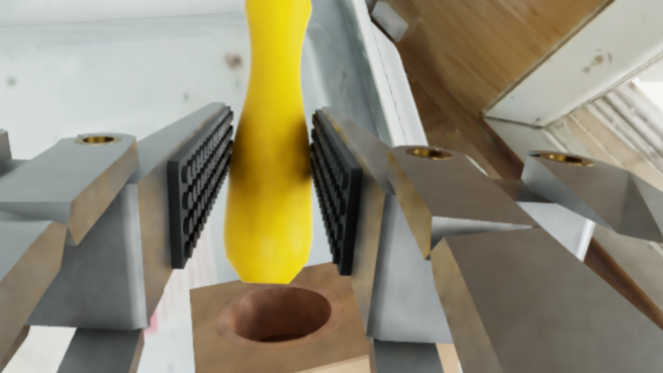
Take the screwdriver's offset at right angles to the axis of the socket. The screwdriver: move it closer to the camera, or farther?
Farther
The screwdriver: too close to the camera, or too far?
Too close
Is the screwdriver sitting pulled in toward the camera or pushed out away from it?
Pulled in toward the camera, 2 mm.
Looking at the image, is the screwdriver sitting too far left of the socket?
Yes
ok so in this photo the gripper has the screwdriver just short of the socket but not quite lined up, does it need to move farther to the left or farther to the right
farther to the right
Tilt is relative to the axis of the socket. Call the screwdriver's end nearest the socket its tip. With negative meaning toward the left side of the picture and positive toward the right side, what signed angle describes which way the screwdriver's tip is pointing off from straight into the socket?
-8°
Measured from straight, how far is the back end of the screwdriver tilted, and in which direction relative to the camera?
27°, away from the camera
